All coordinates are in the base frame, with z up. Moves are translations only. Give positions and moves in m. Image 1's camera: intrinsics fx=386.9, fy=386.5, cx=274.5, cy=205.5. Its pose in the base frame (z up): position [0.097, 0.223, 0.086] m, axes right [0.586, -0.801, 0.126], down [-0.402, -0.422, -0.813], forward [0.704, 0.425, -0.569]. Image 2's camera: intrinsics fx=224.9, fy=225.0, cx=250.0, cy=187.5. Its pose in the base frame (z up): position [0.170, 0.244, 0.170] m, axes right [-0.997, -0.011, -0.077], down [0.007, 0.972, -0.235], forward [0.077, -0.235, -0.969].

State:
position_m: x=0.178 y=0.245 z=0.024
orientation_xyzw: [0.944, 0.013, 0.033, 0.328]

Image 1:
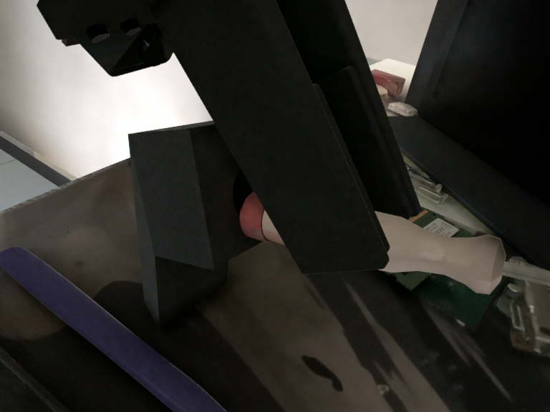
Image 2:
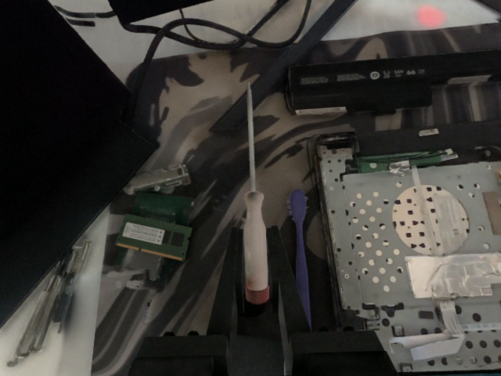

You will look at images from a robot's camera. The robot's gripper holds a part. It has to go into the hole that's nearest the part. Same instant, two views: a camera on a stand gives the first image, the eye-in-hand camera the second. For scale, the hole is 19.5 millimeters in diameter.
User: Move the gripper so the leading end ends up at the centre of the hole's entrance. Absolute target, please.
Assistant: x=0.182 y=0.248 z=0.028
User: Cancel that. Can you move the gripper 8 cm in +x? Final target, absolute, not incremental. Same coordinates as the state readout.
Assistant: x=0.258 y=0.245 z=0.024
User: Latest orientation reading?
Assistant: [0.944, 0.013, 0.033, 0.328]
